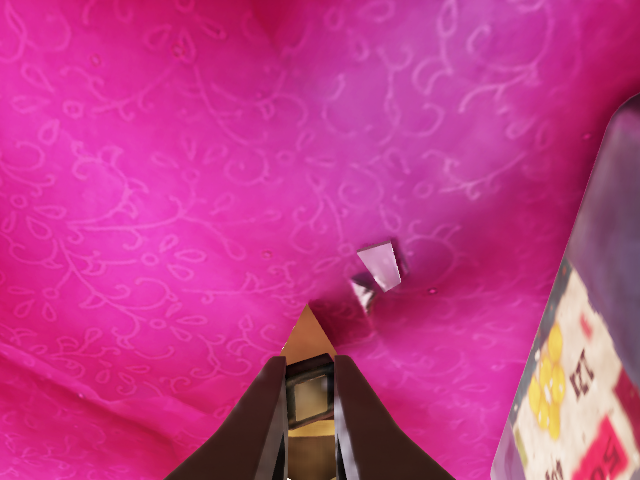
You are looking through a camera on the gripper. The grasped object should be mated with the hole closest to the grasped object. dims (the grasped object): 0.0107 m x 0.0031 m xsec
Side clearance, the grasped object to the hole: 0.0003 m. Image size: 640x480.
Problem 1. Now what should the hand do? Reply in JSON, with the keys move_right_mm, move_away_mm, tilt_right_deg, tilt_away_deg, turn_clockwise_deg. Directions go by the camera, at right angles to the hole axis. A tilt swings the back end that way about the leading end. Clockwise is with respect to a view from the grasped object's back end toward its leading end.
{"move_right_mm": 0.2, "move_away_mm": -0.7, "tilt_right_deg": 0, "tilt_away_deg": -1, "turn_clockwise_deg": 21}

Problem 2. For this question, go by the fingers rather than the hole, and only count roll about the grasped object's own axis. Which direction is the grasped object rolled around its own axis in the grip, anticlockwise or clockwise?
Anticlockwise
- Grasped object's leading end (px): (309, 418)
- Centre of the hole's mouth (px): (310, 428)
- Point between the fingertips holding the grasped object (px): (310, 378)
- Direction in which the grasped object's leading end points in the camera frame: [0.01, 0.84, 0.55]
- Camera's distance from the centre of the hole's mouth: 12.7 cm
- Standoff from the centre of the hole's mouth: 2 mm
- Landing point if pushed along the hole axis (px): (309, 425)
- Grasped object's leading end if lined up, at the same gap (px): (310, 421)
